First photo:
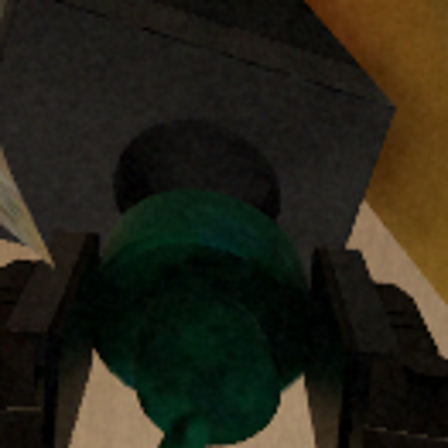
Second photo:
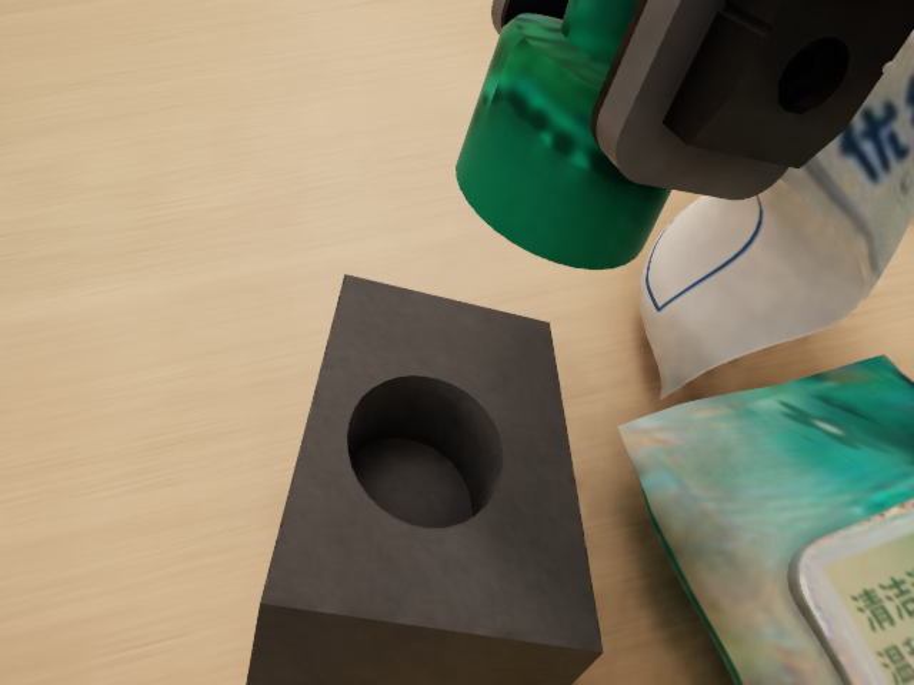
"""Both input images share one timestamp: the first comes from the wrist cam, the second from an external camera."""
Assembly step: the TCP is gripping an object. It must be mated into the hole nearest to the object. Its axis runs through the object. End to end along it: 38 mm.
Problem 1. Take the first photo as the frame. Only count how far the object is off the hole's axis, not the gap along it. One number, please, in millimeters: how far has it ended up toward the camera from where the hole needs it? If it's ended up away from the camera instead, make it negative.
+4 mm

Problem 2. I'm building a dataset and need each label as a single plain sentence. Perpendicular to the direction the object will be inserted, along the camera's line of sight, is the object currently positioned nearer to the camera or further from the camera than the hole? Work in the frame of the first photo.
It is positioned nearer to the camera.

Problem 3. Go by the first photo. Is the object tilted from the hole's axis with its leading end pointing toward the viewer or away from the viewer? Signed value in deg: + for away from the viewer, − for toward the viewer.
-0.4

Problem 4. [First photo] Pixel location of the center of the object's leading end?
(204, 275)

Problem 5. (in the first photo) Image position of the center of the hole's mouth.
(198, 191)

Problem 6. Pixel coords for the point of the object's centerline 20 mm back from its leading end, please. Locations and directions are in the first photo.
(205, 329)

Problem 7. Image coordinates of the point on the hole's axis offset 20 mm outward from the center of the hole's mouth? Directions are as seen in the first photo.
(198, 222)

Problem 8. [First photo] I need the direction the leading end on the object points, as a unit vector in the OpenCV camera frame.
[-0.05, -0.15, 0.99]

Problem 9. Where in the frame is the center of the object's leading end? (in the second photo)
(551, 199)

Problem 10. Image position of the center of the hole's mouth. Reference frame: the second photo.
(427, 443)

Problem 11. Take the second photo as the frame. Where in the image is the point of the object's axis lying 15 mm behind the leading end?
(592, 99)

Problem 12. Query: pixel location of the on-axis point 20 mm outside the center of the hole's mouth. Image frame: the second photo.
(455, 373)

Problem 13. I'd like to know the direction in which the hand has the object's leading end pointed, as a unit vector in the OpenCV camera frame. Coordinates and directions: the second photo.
[-0.27, 0.73, 0.62]

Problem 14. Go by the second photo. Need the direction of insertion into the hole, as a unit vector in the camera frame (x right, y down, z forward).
[-0.28, 0.73, 0.62]

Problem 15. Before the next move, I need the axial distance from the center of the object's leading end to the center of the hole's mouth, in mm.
57

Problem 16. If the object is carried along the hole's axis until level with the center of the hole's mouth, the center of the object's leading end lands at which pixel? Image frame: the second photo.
(447, 445)

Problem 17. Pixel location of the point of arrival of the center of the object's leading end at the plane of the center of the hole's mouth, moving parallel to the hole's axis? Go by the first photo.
(200, 173)

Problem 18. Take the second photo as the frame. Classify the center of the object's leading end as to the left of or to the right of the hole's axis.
right

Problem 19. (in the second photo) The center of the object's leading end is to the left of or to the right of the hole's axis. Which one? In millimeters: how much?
4 mm right

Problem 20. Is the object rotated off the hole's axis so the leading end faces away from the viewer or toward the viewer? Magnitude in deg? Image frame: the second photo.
0.0°

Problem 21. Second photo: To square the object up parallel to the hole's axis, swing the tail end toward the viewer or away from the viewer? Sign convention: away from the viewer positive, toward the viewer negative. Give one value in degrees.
0.0
